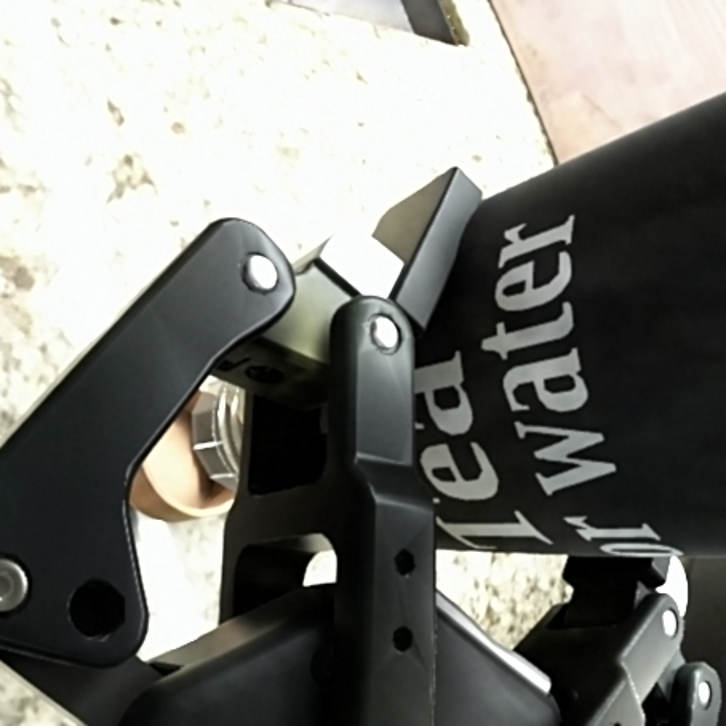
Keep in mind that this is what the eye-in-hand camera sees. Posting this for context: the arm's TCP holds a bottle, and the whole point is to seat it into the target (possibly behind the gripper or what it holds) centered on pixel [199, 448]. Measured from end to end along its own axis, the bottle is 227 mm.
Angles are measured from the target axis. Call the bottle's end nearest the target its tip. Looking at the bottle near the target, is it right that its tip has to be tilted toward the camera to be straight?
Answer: Yes
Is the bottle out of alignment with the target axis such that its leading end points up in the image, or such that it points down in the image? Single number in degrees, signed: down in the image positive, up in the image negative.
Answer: -4
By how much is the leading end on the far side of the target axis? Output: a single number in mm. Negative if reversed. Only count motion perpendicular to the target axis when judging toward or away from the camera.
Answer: +1
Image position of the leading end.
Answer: (250, 429)
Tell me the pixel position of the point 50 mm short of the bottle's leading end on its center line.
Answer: (339, 412)
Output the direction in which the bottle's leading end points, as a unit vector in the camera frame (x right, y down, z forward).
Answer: [-0.47, 0.13, 0.87]
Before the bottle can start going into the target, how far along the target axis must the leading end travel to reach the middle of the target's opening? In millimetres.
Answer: 30 mm
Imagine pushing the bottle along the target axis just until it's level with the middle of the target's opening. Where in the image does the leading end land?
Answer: (200, 447)
